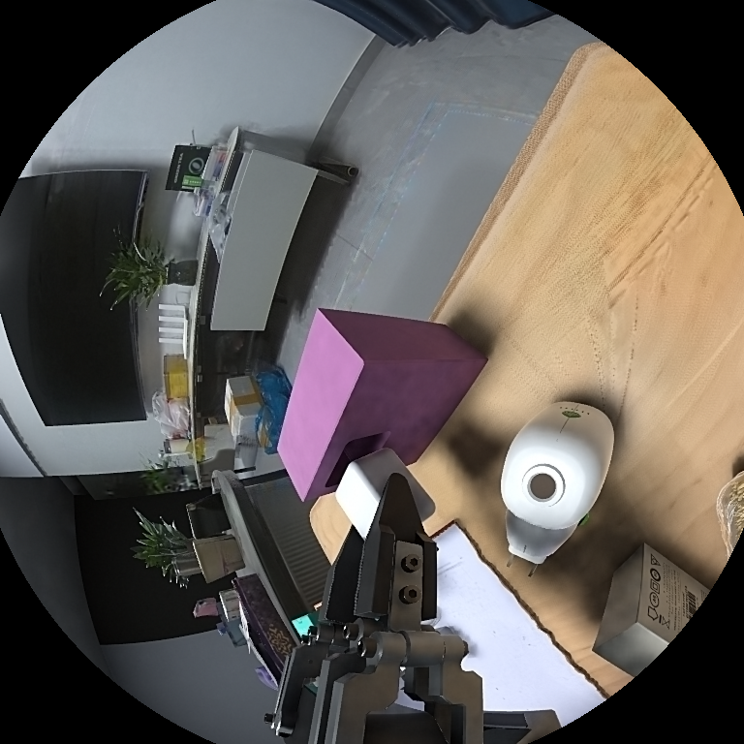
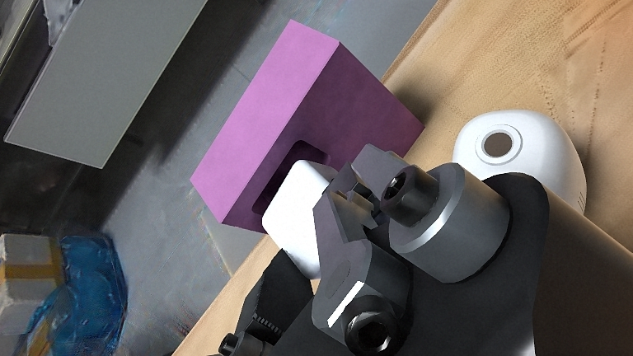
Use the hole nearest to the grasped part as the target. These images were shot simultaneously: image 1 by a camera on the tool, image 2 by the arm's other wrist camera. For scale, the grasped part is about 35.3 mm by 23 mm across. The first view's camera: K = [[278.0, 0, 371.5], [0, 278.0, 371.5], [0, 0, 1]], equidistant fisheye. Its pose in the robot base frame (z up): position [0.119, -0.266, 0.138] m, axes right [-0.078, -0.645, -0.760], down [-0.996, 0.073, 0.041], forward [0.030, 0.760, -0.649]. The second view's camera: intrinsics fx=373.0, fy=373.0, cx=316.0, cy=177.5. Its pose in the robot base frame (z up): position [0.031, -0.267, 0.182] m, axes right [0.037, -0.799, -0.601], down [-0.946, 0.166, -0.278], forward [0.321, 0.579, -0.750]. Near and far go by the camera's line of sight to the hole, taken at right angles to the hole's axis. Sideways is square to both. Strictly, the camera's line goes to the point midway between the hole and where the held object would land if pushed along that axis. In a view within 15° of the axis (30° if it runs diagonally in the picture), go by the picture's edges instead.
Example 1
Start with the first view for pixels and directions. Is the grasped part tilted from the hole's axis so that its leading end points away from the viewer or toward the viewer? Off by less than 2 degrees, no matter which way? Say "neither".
toward

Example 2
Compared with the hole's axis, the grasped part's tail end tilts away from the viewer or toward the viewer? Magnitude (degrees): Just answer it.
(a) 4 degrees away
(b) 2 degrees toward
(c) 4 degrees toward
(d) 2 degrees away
a

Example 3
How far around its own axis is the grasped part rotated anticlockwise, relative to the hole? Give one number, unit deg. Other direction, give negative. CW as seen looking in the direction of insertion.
8

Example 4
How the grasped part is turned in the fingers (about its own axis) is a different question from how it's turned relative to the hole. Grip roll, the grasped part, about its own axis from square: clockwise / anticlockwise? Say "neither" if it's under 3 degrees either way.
anticlockwise

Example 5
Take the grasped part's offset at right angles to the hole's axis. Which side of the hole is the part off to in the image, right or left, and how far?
Left, 1.5 mm

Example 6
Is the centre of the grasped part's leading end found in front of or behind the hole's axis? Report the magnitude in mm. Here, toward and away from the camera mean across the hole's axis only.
behind, 1.8 mm
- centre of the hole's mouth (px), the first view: (356, 461)
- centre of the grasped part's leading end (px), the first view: (358, 469)
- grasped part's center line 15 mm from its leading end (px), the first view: (376, 495)
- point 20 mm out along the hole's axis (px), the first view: (379, 494)
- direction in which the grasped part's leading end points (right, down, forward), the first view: [-0.56, -0.64, 0.53]
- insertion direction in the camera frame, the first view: [-0.53, -0.61, 0.58]
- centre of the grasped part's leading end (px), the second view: (293, 191)
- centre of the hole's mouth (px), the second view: (292, 183)
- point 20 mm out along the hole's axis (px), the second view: (318, 208)
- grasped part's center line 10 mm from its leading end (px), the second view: (306, 205)
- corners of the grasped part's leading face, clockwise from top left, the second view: (294, 157), (327, 166), (293, 221), (258, 218)
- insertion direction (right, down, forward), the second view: [-0.57, -0.51, 0.65]
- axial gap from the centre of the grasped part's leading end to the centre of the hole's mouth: 3.5 mm
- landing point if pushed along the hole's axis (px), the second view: (289, 187)
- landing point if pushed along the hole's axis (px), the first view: (354, 464)
